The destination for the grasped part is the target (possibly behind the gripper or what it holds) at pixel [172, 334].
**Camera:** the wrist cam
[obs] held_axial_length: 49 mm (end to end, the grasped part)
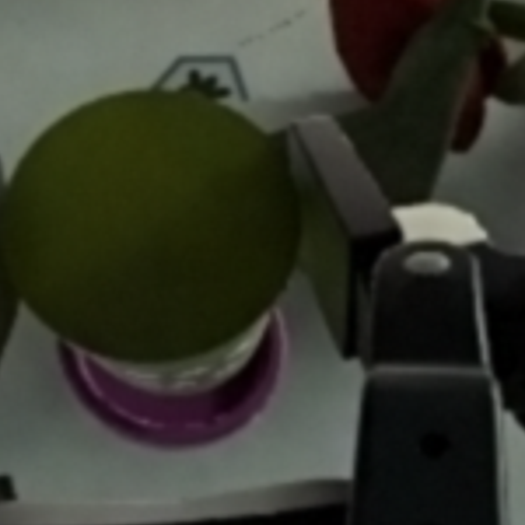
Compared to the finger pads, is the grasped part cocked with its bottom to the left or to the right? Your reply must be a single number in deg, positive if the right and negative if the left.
0
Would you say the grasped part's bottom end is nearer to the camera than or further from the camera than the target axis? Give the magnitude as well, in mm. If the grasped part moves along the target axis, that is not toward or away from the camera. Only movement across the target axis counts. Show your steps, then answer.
Bottom at [174, 311], target at [172, 334]
Gap along the axis ≈ 6.9 mm
Pushed straight in, it lands at [171, 325]
Its miss has a component of 8.4 px further from the camera
Scale that way ≈ 4.1 px/mm
Offset = 8.4 / 4.1 = 2.0 mm
Answer: 2.0 mm further
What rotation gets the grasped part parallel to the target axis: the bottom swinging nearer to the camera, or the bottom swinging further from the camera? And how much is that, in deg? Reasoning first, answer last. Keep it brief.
If it were straight, the grasped part would be seen about 27° from end-on
It's seen about 18° from end-on
Its tail end leans 27 - 18 = 9° nearer to the camera, so its bottom points further from the camera
Answer: 9 degrees nearer
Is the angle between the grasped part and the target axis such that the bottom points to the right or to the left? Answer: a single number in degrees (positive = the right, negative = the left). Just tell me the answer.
+6
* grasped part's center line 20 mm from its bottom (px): [170, 279]
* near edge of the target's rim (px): [149, 423]
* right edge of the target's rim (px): [269, 356]
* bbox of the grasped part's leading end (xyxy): [87, 231, 263, 397]
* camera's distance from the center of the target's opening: 17.0 cm
